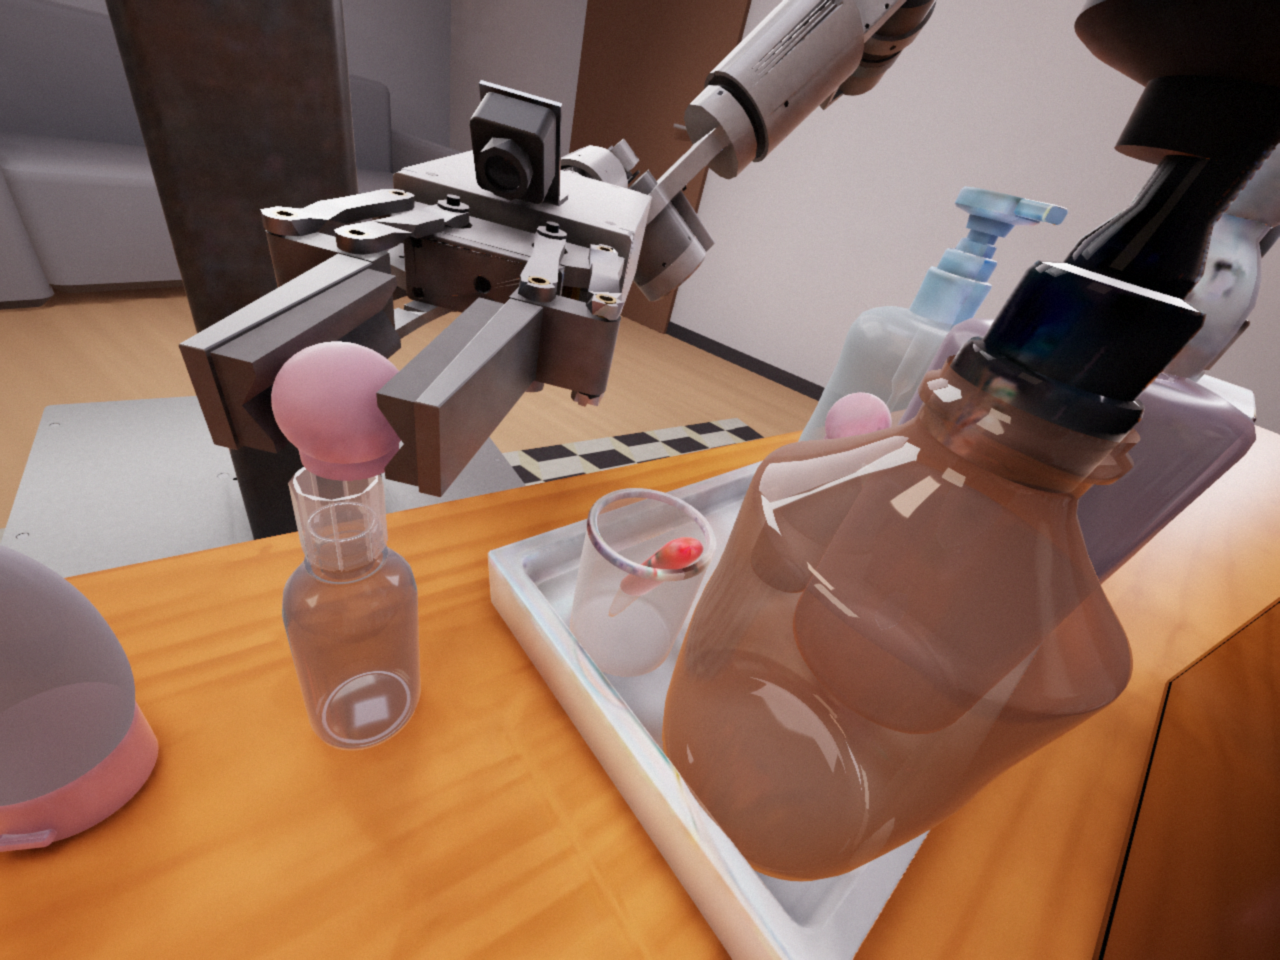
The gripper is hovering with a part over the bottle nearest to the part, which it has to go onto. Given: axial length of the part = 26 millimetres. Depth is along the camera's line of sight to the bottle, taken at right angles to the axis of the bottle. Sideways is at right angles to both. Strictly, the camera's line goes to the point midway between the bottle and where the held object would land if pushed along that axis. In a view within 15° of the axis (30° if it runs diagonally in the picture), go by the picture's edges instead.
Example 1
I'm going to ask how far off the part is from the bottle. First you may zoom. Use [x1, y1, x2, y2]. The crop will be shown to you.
[180, 330, 450, 600]
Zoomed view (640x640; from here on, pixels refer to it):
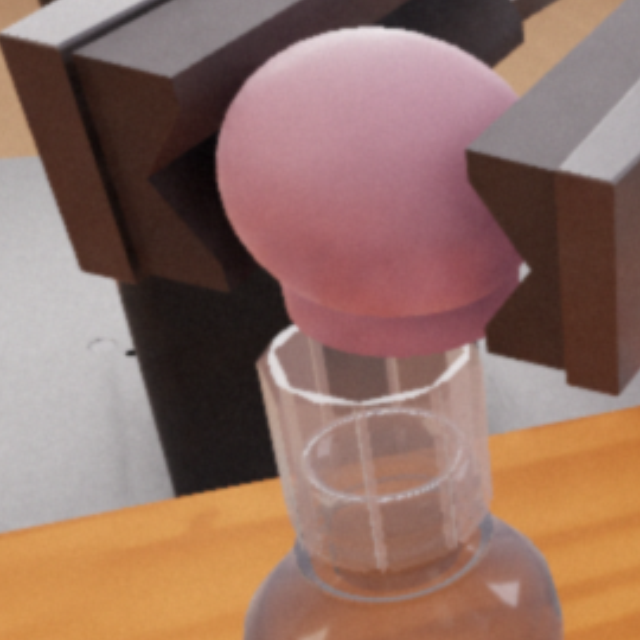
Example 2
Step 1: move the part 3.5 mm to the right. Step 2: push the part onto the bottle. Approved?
No. That move goes the wrong way. Move the part 3.5 mm to the left. Then guide it straight on.
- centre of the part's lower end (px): (407, 297)
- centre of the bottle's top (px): (371, 351)
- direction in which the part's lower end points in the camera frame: [-0.23, 0.79, 0.57]
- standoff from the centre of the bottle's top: 6.2 mm
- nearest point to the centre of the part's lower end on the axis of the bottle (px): (364, 298)
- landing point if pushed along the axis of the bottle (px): (413, 349)
